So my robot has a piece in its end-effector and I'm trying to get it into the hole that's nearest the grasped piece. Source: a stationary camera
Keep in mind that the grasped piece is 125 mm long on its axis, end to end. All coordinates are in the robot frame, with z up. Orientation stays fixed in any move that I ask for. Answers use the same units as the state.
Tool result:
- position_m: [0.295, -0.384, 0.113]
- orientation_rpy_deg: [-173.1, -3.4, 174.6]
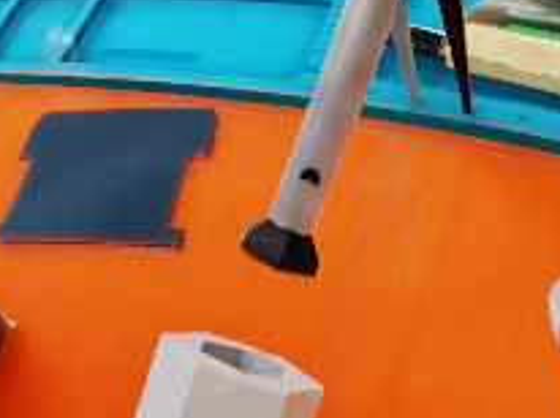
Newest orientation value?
[-173.1, -3.4, 174.6]
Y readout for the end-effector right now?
-0.384 m
